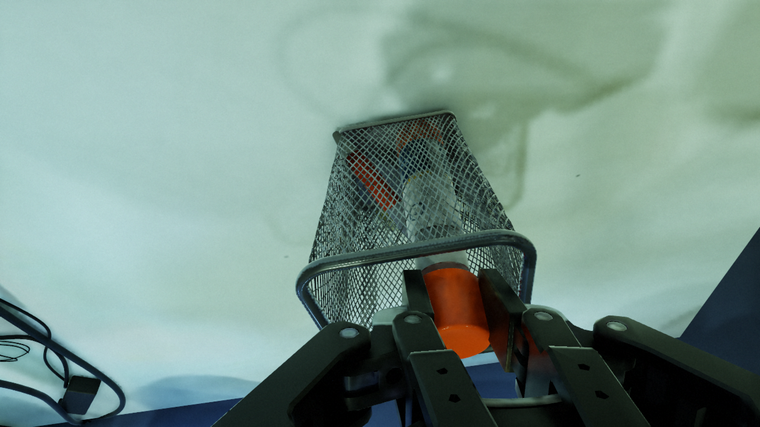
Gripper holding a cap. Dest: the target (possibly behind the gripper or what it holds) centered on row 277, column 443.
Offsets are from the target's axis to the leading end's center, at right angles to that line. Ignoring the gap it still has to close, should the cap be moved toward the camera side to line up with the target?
No
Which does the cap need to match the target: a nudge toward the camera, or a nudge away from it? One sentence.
It needs a nudge away from the camera.
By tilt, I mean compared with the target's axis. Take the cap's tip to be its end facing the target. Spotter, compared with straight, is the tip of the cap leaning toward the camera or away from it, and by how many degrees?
Away from the camera, 3°
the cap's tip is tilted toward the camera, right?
no
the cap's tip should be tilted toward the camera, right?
yes
